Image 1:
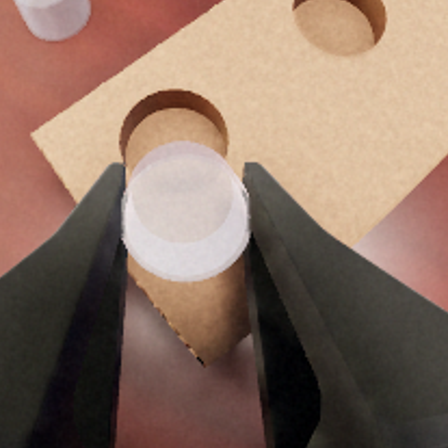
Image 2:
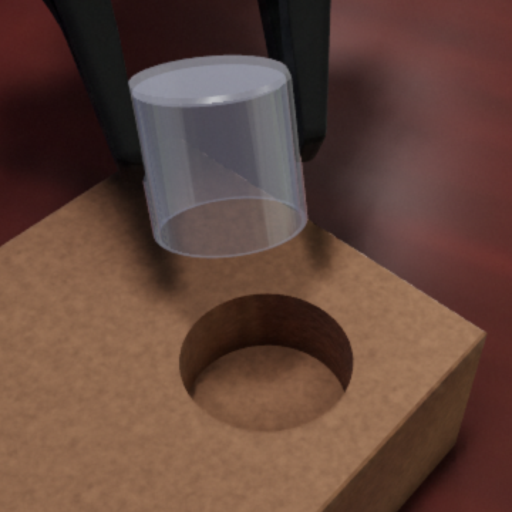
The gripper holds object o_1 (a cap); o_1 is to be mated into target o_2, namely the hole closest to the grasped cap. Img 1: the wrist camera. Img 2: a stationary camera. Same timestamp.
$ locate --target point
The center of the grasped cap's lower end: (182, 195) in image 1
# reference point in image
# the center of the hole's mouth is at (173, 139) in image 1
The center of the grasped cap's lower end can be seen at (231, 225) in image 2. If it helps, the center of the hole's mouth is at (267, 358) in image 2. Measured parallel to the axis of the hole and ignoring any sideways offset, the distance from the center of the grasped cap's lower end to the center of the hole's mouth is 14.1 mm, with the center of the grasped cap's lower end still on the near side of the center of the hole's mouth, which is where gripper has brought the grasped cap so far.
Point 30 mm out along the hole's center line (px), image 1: (168, 97)
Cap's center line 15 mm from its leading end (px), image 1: (184, 209)
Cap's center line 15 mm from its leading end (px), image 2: (218, 137)
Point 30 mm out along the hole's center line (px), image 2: (267, 232)
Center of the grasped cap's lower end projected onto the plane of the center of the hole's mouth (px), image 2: (233, 281)
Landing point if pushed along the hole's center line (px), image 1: (184, 206)

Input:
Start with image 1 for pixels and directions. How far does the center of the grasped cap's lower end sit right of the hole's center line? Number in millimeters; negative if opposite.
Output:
+3

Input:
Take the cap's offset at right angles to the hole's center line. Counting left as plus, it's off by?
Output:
-3 mm

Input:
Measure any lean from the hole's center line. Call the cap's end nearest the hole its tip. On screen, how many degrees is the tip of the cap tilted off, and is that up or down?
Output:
23°, up

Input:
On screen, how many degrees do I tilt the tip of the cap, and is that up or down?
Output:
23°, down

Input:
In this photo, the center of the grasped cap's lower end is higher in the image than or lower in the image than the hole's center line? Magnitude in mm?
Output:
18 mm lower

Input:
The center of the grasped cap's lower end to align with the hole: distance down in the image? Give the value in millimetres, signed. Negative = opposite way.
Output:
-18

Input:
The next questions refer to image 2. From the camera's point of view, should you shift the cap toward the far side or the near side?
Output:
The near side

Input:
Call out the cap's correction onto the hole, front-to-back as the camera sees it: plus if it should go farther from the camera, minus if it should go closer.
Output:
-17 mm
